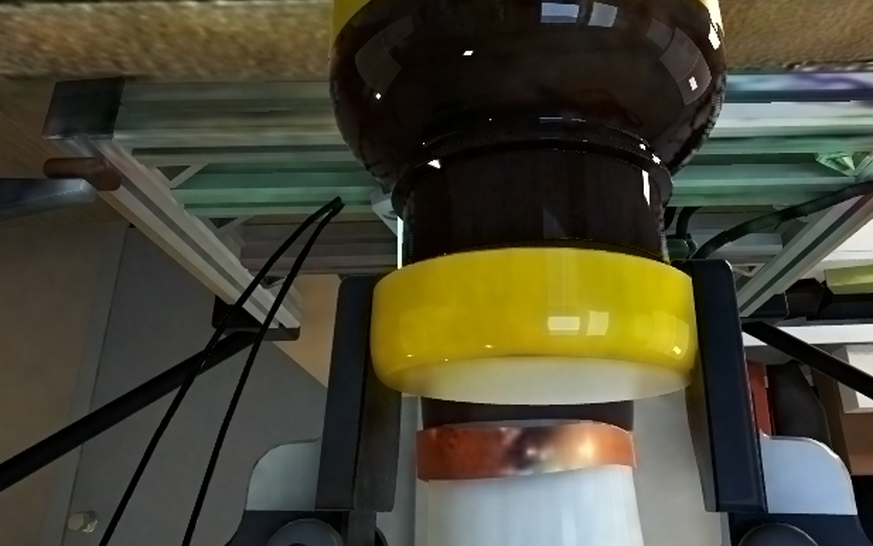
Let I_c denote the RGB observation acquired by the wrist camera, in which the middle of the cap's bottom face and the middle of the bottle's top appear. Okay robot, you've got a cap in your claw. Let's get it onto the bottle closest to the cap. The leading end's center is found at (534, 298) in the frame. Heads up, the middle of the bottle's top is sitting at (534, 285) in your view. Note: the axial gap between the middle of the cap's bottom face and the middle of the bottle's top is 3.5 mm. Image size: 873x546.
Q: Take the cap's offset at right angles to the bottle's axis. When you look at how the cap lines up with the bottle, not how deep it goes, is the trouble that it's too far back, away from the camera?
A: No

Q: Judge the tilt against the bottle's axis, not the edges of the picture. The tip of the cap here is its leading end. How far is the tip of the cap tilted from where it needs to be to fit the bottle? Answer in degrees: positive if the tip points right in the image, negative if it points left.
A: +2°

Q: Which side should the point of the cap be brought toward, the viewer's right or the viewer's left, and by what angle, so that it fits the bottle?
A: The viewer's left, 2°
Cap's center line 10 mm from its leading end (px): (535, 355)
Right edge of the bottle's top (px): (670, 280)
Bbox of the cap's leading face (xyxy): [373, 246, 698, 333]
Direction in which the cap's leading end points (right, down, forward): [0.01, -0.91, 0.42]
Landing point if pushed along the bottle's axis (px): (533, 279)
